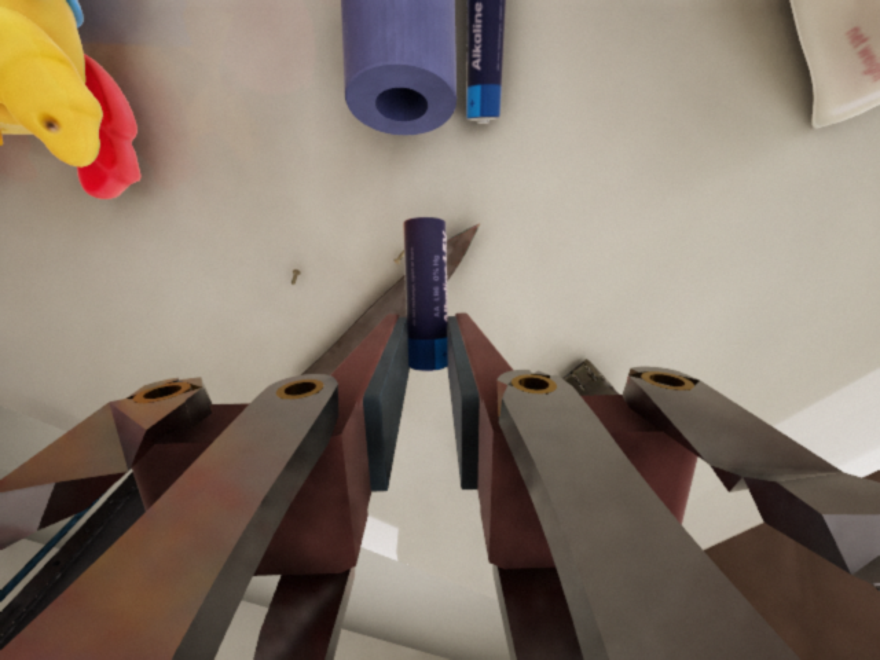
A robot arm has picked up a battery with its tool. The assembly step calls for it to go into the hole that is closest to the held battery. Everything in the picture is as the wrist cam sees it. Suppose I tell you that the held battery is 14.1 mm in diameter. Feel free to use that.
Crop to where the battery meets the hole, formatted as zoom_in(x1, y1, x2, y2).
zoom_in(260, 70, 620, 430)
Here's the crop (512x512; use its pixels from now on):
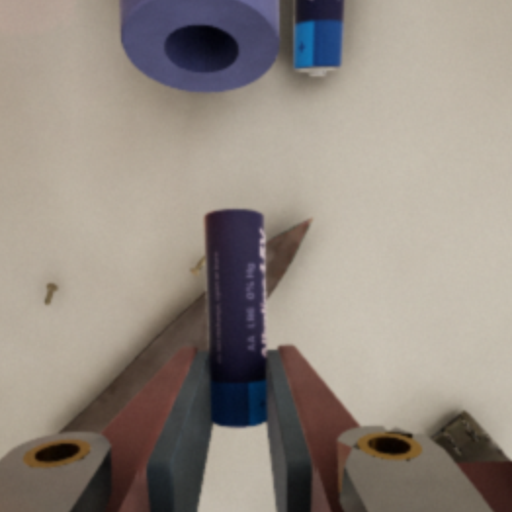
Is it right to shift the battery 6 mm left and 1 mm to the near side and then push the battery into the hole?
No. Swing the battery's back end 4° to the near side, pivoting on its leading end. Then make that move, and push it straight in.
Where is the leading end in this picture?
[234, 214]
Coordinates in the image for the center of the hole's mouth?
[201, 50]
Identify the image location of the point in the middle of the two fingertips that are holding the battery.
[238, 390]
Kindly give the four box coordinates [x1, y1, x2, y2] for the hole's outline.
[164, 24, 238, 72]
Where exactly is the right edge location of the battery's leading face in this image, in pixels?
[264, 214]
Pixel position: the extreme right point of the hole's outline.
[239, 51]
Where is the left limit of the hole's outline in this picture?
[164, 49]
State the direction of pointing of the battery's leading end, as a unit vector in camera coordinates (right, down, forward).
[-0.02, -0.99, -0.13]
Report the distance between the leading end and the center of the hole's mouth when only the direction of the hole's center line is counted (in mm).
35
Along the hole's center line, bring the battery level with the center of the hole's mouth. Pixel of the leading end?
[230, 55]
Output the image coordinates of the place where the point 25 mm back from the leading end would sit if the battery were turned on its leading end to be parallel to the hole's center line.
[237, 323]
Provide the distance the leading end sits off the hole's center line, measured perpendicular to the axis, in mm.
6
